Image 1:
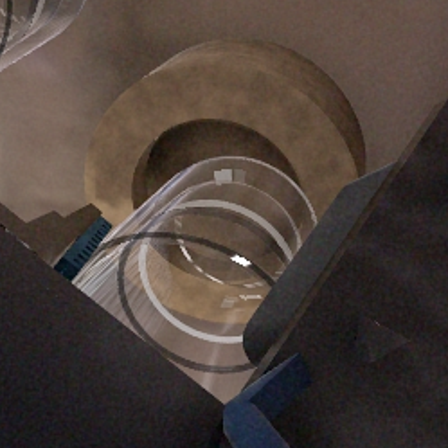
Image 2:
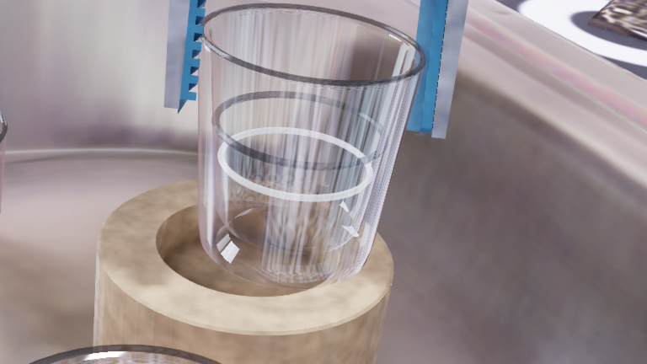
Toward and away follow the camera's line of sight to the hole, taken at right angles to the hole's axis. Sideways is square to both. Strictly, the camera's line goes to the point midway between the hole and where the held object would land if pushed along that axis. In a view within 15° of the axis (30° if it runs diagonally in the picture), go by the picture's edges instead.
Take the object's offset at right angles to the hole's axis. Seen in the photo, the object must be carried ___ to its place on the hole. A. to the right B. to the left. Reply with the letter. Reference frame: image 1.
B

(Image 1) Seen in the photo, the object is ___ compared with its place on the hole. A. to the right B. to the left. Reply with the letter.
A

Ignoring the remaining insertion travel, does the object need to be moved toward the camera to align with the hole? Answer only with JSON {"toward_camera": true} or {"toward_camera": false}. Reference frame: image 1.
{"toward_camera": true}
